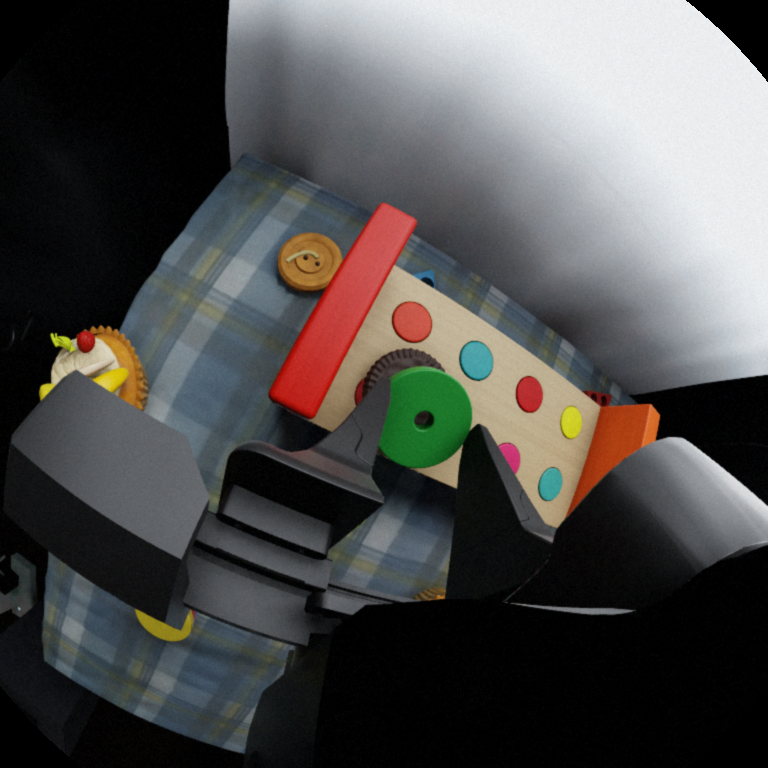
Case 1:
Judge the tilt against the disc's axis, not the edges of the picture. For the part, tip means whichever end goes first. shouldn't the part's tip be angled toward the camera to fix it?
yes
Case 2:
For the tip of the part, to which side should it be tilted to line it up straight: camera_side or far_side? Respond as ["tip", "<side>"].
["tip", "camera_side"]
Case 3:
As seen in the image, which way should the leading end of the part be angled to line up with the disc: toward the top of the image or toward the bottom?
bottom
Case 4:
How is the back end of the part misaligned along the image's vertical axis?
Tilted down
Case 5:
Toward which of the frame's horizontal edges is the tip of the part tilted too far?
Toward the top edge
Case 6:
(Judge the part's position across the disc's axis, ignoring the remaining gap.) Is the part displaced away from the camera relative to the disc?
No
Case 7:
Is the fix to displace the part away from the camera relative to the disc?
Yes
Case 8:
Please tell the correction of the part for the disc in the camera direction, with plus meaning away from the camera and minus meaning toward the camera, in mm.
+3.2 mm
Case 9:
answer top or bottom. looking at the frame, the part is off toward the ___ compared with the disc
bottom
